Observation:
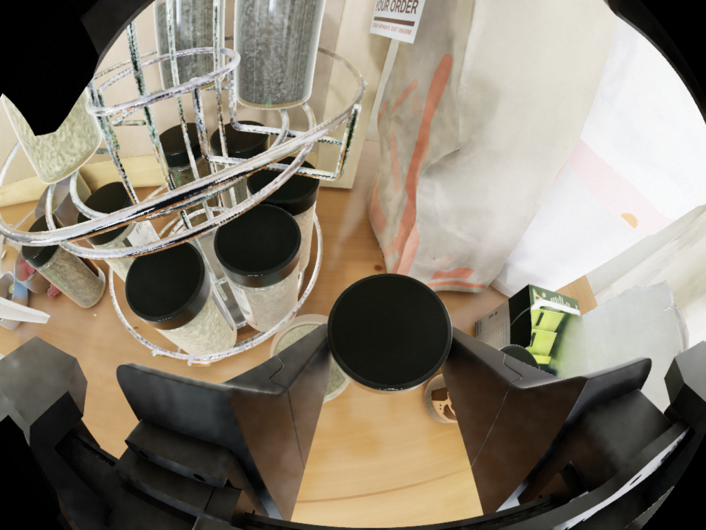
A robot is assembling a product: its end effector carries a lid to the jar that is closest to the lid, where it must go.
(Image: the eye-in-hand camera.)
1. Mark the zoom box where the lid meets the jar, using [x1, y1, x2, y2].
[190, 180, 470, 460]
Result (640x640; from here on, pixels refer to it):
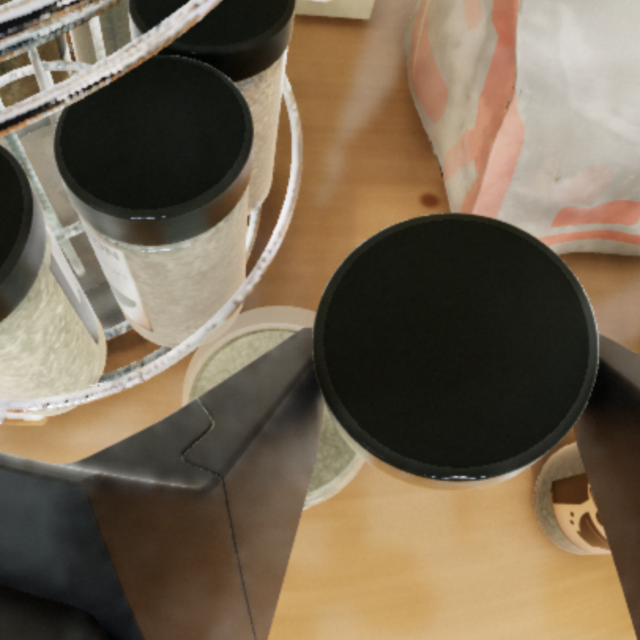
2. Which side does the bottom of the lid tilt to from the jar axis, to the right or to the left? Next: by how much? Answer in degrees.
Right, 12.9 deg
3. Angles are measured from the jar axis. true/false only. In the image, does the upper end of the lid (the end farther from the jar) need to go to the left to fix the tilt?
false
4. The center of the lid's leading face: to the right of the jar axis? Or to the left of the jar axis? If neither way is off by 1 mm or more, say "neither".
Right
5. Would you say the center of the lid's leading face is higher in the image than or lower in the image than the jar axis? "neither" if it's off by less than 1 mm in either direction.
Higher
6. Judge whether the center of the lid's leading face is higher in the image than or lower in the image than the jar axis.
Higher
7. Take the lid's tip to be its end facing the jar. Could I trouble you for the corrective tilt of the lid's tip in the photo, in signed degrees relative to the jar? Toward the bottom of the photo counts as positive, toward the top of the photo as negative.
-2.5°
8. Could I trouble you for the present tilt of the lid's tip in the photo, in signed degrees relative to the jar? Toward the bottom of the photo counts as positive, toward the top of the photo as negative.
+2.5°
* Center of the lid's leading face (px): (451, 360)
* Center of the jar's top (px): (279, 411)
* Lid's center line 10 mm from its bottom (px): (457, 339)
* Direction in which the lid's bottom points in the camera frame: [0.02, 0.56, 0.83]
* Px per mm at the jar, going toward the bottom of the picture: 4.4
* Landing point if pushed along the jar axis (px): (397, 407)
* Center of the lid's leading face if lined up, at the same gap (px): (294, 366)
